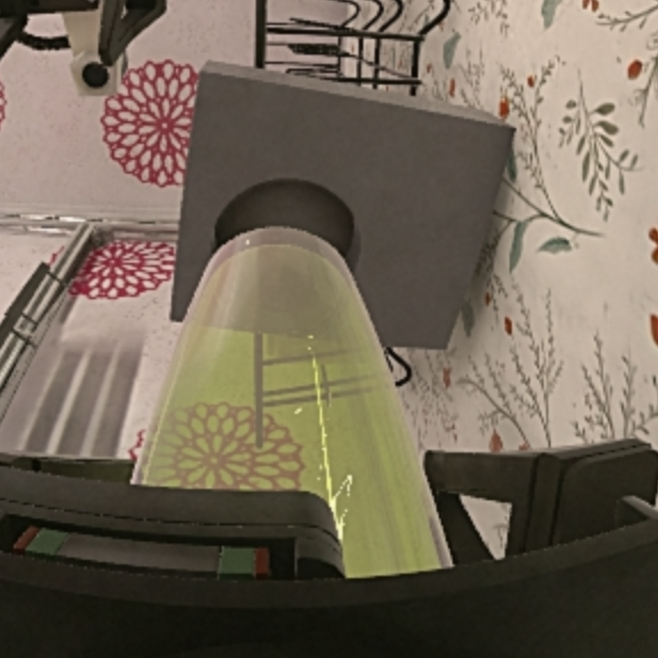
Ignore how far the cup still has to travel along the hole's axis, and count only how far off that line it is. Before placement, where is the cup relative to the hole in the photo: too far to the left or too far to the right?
It's too far to the left.
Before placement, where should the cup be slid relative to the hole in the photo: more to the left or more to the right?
It should be slid more to the right.
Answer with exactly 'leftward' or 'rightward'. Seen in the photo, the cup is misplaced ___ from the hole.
leftward
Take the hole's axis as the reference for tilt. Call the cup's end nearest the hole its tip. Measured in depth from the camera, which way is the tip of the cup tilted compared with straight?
Toward the camera
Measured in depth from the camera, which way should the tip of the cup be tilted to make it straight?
Away from the camera
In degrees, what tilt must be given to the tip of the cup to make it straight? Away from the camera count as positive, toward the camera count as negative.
+7°
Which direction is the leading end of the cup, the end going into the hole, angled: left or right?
right
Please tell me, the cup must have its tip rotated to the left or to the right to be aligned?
To the left.
